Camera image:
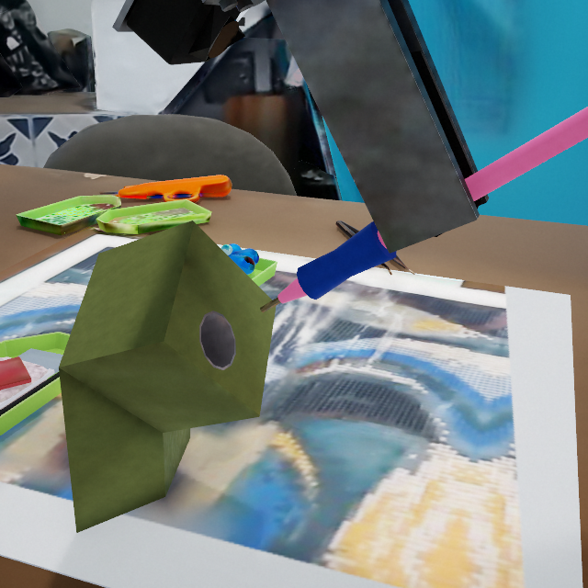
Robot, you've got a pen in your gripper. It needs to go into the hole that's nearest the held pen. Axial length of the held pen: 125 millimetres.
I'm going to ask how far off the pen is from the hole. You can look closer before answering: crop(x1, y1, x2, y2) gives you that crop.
crop(180, 190, 430, 440)
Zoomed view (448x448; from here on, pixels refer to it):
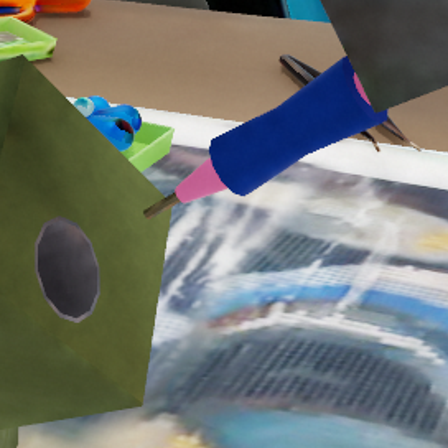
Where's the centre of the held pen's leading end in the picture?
[147, 214]
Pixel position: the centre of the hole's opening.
[68, 269]
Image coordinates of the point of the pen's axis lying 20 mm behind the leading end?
[236, 163]
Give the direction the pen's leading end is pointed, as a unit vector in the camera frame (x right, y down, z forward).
[-0.75, 0.43, 0.50]
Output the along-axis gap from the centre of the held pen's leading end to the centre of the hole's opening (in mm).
13.4
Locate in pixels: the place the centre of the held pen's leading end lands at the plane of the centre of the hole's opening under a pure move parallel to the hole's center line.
[84, 230]
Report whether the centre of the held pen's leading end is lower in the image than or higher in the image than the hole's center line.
higher
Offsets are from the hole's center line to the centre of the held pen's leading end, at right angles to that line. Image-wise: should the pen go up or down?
Down
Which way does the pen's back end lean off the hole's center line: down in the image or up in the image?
up
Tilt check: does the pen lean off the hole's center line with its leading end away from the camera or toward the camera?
away
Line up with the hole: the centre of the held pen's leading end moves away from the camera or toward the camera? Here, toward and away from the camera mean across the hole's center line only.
toward
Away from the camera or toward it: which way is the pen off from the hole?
away
